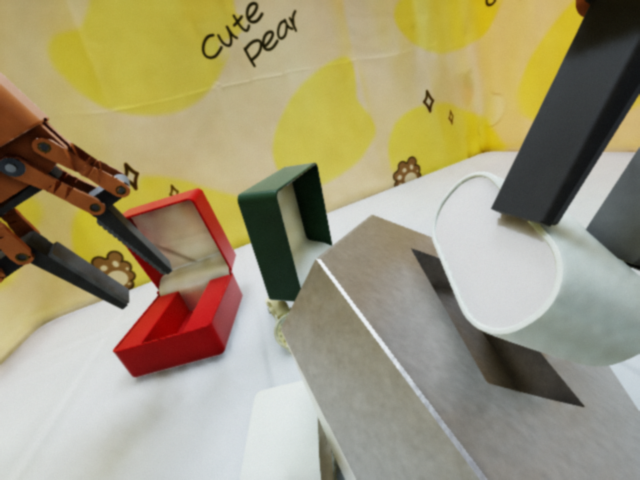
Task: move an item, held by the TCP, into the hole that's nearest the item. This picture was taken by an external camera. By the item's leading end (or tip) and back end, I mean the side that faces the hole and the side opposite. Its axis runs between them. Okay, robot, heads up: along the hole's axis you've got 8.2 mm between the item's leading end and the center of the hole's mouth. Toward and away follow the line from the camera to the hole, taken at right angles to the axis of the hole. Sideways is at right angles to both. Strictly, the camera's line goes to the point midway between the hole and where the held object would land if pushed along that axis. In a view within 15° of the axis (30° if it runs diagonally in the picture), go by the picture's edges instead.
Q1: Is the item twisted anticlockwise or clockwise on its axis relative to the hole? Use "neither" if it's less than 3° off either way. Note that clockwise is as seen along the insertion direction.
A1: neither

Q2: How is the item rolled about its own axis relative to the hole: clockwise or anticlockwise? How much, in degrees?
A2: 1° clockwise

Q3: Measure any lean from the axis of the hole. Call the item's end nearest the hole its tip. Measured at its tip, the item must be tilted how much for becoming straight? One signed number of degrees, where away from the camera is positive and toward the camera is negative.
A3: -5°
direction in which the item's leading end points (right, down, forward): [-0.40, 0.70, 0.59]
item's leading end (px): [482, 287]
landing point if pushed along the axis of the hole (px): [470, 299]
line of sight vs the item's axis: 66°
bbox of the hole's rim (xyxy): [410, 247, 586, 408]
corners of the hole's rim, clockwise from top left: [410, 247], [473, 270], [586, 408], [487, 383]
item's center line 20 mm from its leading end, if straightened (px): [514, 252]
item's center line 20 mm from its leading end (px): [519, 257]
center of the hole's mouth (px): [478, 310]

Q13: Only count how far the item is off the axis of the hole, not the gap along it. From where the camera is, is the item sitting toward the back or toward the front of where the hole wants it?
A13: back

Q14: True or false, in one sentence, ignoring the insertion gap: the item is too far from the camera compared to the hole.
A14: True, it is too far from the camera.
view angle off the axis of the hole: 68°

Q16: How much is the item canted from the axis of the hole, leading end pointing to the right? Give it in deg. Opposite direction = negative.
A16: -7

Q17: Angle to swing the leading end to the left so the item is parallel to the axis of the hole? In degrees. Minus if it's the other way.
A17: -7
